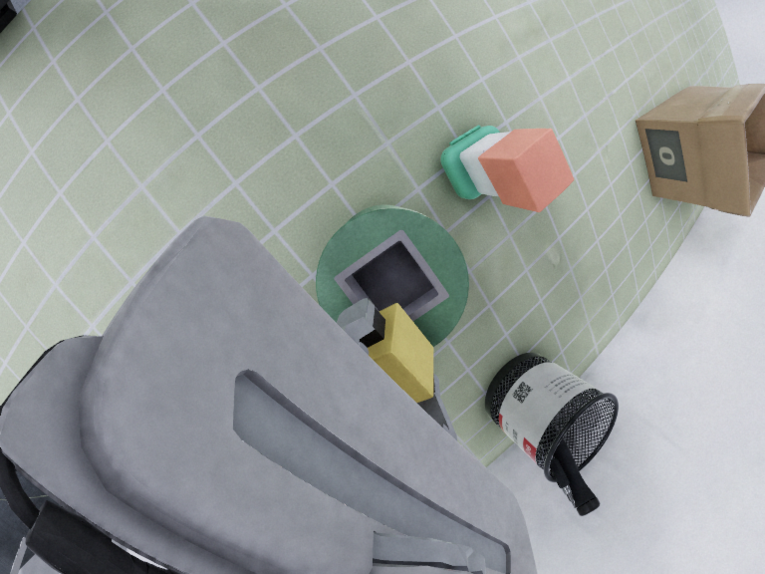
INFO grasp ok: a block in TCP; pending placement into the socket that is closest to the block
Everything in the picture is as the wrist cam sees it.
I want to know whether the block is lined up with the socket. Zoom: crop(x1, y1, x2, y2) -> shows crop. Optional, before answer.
crop(240, 190, 530, 480)
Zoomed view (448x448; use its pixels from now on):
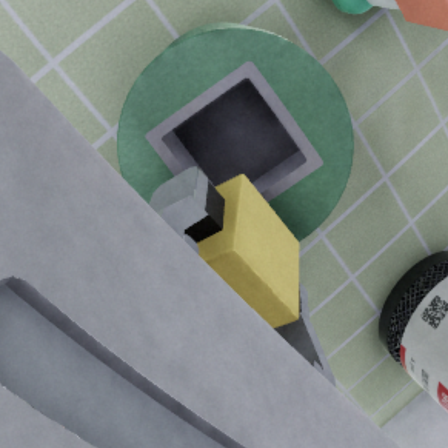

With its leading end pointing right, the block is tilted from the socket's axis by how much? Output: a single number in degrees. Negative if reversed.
1

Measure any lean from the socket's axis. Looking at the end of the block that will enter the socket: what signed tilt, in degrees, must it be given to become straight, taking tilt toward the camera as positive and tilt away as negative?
-21°

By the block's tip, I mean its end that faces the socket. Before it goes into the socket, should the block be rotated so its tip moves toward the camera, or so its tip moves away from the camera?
It should be rotated so its tip moves away from the camera.

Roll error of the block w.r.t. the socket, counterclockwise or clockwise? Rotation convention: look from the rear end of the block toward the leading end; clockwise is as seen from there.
clockwise

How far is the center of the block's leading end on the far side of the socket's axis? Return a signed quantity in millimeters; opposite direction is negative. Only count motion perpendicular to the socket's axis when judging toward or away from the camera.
24.6
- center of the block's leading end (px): [228, 228]
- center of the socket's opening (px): [234, 149]
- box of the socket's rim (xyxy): [160, 75, 308, 219]
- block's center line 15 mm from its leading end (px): [223, 260]
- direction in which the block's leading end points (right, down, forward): [0.13, -0.56, 0.82]
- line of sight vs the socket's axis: 13°
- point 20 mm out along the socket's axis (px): [231, 165]

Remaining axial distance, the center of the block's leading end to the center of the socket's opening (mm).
Unclear from nearly end-on: probably 0 to 16 mm. A side view would help.
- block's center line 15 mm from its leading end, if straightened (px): [226, 246]
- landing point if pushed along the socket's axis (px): [229, 219]
